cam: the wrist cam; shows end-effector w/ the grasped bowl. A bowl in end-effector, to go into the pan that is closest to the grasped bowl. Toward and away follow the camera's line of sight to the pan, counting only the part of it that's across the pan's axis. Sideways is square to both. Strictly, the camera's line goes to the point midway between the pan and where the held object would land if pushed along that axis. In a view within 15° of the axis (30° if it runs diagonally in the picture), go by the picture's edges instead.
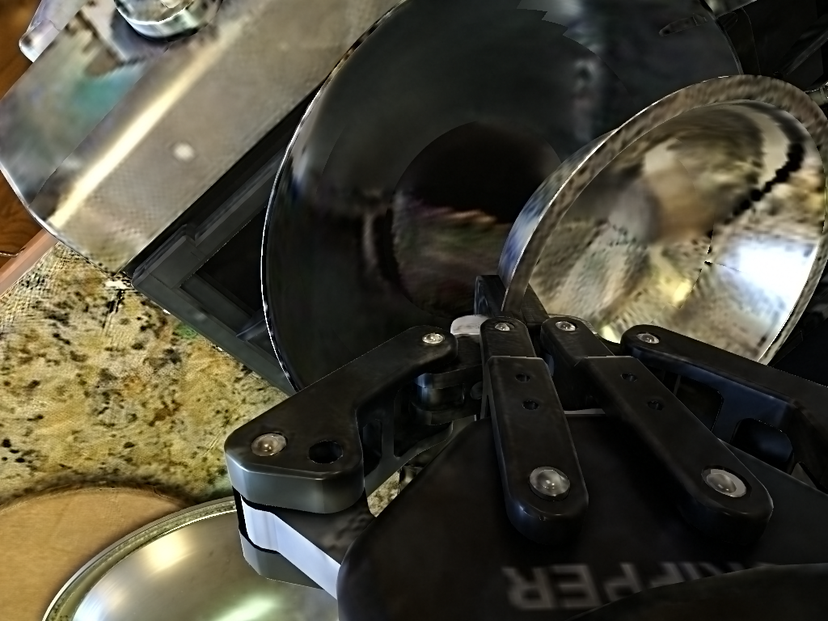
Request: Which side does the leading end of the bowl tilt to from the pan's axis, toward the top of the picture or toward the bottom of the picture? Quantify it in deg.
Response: 1° down

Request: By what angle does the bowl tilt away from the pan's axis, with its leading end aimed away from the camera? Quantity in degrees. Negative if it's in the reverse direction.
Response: 0

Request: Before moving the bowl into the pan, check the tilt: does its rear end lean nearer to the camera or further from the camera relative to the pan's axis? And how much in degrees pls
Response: 0°

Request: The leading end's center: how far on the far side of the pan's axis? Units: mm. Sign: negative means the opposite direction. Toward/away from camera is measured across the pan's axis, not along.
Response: -14.9

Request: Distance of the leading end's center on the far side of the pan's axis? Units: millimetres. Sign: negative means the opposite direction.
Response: -14.9
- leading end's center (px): [585, 254]
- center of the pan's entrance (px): [534, 267]
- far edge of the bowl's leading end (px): [632, 285]
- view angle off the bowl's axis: 45°
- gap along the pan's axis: 38.6 mm
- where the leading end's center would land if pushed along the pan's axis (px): [534, 225]
